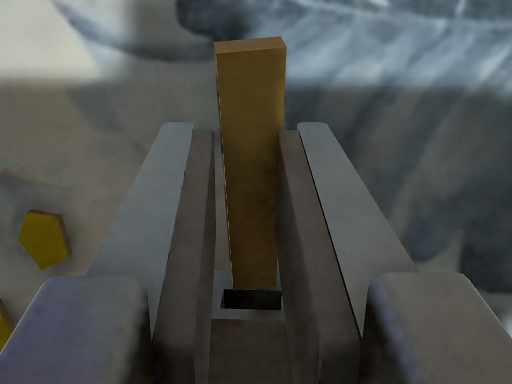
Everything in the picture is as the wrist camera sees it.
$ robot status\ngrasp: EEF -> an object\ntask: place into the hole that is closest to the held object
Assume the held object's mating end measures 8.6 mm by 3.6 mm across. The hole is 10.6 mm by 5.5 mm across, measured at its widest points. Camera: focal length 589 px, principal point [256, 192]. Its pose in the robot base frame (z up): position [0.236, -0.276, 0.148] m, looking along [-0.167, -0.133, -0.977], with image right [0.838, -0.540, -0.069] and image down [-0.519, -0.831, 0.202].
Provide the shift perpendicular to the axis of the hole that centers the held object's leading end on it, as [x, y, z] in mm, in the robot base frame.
[-0.7, -1.0, 4.2]
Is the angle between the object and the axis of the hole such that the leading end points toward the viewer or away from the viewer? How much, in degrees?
11 degrees away
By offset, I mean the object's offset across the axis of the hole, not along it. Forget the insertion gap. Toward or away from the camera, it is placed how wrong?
Too far away from the camera
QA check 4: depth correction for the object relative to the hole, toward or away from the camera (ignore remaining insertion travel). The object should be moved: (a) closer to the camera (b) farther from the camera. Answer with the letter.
a
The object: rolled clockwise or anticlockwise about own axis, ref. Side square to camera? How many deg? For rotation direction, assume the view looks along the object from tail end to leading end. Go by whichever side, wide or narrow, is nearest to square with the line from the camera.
9 degrees anticlockwise
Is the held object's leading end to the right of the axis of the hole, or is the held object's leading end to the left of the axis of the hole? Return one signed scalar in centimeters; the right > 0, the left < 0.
0.04
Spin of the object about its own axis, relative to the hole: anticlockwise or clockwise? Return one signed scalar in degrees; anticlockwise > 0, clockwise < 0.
14
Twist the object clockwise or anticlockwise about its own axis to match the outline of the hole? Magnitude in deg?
14 degrees clockwise
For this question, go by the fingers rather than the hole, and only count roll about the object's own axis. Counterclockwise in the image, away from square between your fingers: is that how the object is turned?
Yes
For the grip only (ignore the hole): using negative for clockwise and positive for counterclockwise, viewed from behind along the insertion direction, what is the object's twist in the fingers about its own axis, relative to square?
8°
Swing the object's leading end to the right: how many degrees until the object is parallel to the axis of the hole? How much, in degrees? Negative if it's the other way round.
0
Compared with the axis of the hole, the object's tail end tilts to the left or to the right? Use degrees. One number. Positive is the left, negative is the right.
0
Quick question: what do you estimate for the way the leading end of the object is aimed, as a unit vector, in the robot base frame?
[-0.51, -0.74, -0.45]
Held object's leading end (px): [253, 281]
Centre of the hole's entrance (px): [251, 299]
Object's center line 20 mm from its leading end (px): [252, 196]
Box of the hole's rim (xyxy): [219, 289, 281, 310]
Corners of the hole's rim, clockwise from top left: [223, 289], [281, 290], [280, 310], [219, 308]
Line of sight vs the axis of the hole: 52 degrees
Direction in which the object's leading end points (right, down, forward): [0.01, 0.78, 0.62]
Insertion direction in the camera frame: [0.02, 0.89, 0.46]
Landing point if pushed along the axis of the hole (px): [253, 284]
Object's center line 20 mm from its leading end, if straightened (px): [250, 184]
